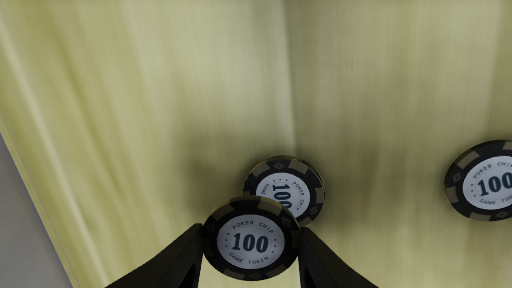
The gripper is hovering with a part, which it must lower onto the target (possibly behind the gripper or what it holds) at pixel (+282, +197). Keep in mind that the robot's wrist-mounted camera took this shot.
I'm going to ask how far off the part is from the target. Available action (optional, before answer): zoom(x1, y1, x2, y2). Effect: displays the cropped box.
zoom(170, 58, 400, 288)
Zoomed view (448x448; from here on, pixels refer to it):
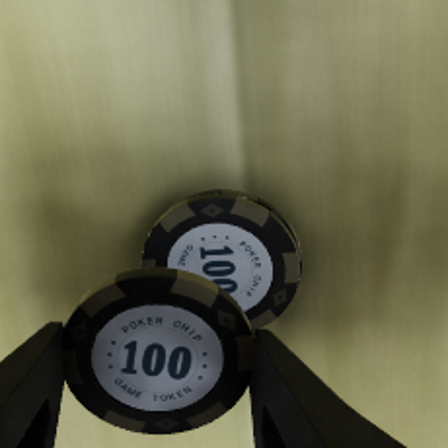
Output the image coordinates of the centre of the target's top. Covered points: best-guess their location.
[219, 271]
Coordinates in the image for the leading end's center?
[157, 349]
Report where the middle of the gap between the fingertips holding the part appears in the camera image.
[157, 349]
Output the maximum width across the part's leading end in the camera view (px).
192
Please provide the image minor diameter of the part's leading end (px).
156
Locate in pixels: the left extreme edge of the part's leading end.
[61, 339]
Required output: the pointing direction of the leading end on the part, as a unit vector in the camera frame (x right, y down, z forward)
[0.01, -0.35, 0.94]
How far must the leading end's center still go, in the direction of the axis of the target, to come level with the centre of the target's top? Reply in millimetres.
28 mm
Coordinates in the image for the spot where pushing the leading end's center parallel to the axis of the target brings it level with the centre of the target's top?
[174, 277]
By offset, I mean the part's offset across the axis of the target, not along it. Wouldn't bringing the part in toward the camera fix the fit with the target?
Yes
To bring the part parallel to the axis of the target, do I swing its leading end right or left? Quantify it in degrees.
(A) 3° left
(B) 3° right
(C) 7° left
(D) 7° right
D
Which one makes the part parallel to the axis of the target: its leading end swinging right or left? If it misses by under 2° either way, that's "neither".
right
